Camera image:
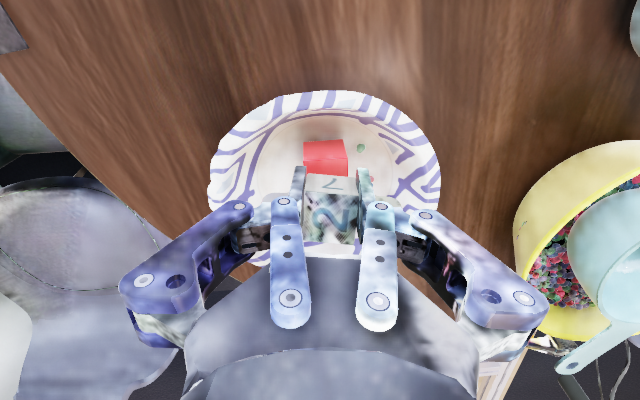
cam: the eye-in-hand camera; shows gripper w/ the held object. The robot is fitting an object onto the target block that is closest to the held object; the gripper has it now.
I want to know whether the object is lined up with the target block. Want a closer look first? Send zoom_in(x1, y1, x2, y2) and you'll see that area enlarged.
zoom_in(210, 50, 420, 260)
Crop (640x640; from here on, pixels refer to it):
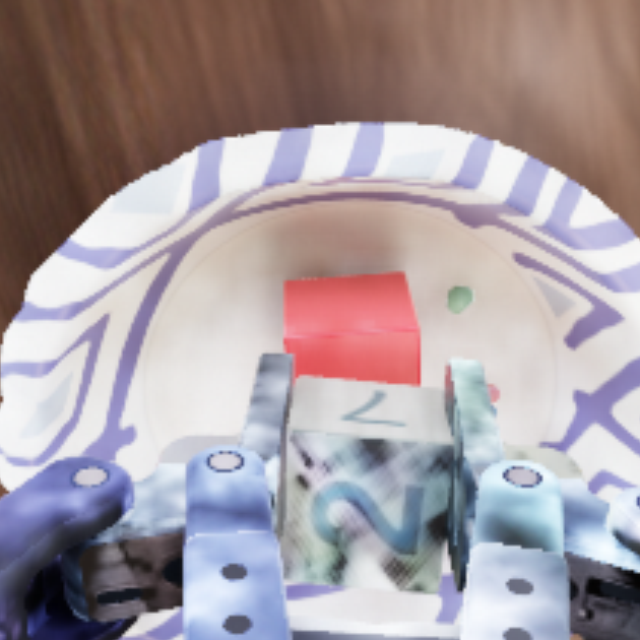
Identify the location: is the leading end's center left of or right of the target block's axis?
right
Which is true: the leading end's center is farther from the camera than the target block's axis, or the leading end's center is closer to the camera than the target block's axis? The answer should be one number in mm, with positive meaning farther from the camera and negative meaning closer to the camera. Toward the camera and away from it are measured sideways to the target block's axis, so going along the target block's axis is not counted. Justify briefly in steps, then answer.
Leading end at (365, 450), target block at (358, 453)
Gap along the axis ≈ 12.0 mm
Pushed straight on, it lands at (360, 419)
Its miss has a component of 33.6 px closer to the camera
Scale that way ≈ 3.91 px/mm
Offset = 33.6 / 3.91 = 8.6 mm
So: -8.6
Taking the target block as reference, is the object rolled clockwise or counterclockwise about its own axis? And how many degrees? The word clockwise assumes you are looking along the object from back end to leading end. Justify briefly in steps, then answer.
Across its leading end, its midline runs from (291, 443) to (439, 457)
Matched to the target block, that would run from (291, 453) to (439, 447)
So it's rolled about 8° clockwise
So: 8° clockwise
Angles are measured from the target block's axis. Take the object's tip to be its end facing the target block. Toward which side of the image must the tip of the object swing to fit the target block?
Left
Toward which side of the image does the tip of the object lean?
Right
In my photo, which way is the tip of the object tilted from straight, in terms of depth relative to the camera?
Away from the camera
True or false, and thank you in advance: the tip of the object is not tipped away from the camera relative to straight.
False
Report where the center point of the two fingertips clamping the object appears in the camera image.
(369, 402)
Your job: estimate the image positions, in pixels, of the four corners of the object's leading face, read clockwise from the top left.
(296, 372), (448, 387), (429, 523), (286, 509)
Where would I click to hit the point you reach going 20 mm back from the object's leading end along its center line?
(364, 492)
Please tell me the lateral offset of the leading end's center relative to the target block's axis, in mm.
8.7
